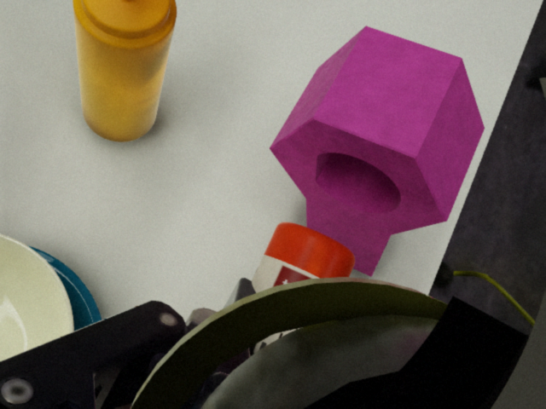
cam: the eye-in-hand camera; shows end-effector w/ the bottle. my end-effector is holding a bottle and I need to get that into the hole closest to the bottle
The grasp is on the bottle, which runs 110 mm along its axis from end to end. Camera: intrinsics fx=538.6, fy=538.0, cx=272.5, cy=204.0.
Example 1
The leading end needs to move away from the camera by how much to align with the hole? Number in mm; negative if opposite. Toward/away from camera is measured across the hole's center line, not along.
-3.0
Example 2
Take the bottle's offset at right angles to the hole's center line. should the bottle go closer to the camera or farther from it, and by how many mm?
closer to the camera, 3.0 mm
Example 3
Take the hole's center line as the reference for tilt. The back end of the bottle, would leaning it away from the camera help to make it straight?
No
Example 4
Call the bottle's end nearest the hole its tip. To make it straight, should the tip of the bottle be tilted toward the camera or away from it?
The tip should be tilted 13° away from the camera.
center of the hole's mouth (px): [353, 184]
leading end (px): [317, 237]
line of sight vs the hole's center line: 61°
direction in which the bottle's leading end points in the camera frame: [0.41, -0.89, 0.18]
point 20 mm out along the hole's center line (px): [332, 226]
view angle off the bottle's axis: 81°
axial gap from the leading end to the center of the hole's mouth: 25.3 mm
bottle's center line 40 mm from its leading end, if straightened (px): [267, 333]
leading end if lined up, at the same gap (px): [326, 238]
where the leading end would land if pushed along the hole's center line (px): [344, 184]
